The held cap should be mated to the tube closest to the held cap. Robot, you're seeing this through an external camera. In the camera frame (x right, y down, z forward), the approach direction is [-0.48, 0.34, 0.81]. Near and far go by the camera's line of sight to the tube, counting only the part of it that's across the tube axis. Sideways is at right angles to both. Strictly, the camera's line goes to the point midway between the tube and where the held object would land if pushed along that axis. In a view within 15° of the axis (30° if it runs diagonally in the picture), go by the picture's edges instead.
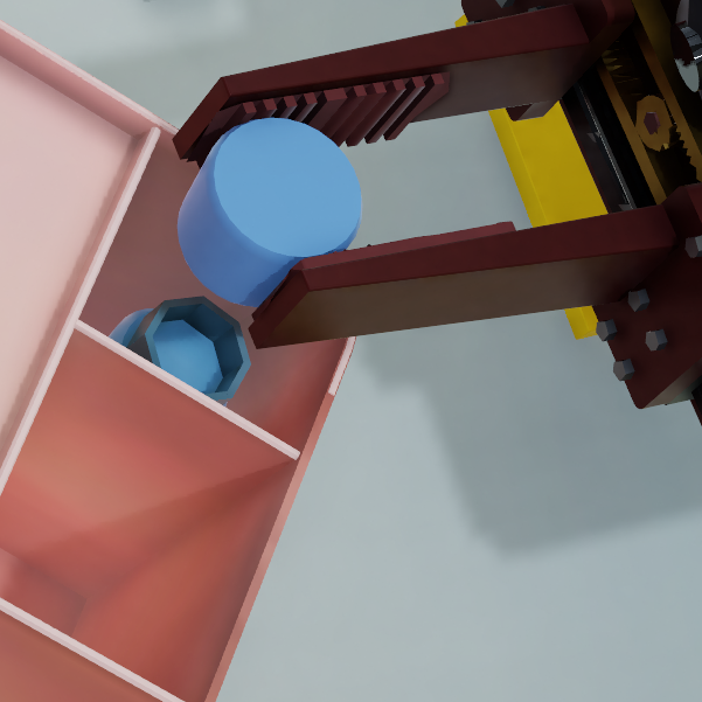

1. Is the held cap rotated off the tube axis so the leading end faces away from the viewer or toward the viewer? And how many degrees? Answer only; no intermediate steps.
away, 2°
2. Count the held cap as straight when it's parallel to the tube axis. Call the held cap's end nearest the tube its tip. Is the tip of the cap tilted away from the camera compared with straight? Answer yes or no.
yes
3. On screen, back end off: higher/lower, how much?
Higher, 8°
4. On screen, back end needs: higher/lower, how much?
Lower, 8°
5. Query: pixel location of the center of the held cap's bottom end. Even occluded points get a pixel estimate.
[245, 243]
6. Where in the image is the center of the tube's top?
[198, 349]
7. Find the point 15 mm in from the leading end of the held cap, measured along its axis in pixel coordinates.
[275, 203]
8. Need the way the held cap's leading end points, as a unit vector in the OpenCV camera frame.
[-0.37, 0.43, 0.82]
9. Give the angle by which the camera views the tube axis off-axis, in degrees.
33°
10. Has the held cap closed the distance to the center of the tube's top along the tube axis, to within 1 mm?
no
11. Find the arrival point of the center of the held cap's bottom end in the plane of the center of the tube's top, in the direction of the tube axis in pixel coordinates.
[177, 298]
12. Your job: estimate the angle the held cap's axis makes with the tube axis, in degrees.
8°
